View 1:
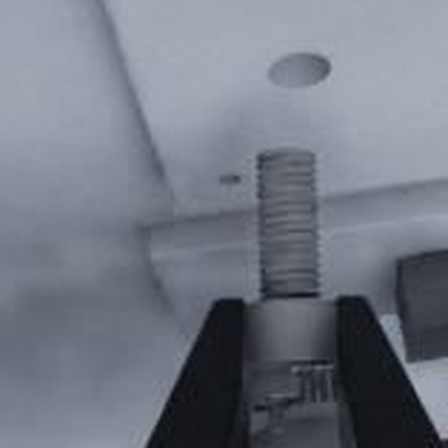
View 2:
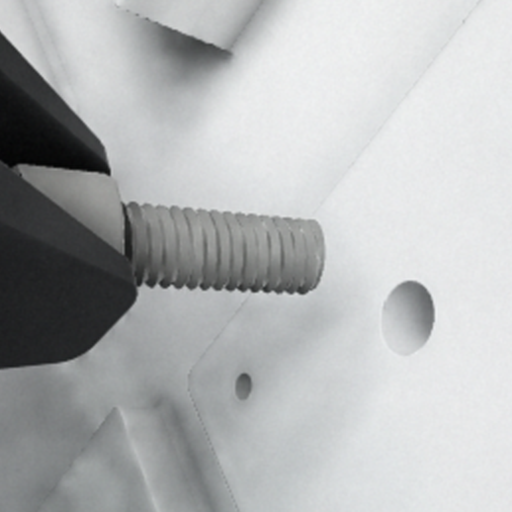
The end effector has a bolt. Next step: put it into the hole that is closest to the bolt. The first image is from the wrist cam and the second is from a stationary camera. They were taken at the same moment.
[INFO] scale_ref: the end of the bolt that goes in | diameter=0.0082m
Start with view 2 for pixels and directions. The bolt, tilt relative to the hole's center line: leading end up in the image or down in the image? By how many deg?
7° up

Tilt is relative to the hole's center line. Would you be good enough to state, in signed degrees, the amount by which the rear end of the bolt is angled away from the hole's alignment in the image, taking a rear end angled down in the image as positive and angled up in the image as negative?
+7°

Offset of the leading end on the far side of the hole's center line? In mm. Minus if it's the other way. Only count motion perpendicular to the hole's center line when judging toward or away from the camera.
0.8

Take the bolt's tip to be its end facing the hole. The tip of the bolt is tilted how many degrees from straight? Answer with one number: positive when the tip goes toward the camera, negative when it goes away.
+15°

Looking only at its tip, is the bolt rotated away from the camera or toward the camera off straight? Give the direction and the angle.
Toward the camera, 15°

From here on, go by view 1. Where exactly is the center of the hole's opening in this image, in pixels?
(299, 72)

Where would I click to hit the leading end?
(286, 155)

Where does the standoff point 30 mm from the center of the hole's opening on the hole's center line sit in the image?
(330, 262)

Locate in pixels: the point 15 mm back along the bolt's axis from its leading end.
(289, 265)

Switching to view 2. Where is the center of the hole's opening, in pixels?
(405, 318)

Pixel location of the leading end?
(309, 257)

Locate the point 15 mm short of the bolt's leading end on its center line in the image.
(164, 246)

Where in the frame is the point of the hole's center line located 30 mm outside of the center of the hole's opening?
(179, 280)

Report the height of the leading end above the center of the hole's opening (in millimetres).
14.9

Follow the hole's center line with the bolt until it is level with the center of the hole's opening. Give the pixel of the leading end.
(408, 278)

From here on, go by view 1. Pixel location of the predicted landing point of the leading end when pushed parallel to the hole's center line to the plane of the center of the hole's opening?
(272, 63)

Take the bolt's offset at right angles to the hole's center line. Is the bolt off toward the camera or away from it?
toward
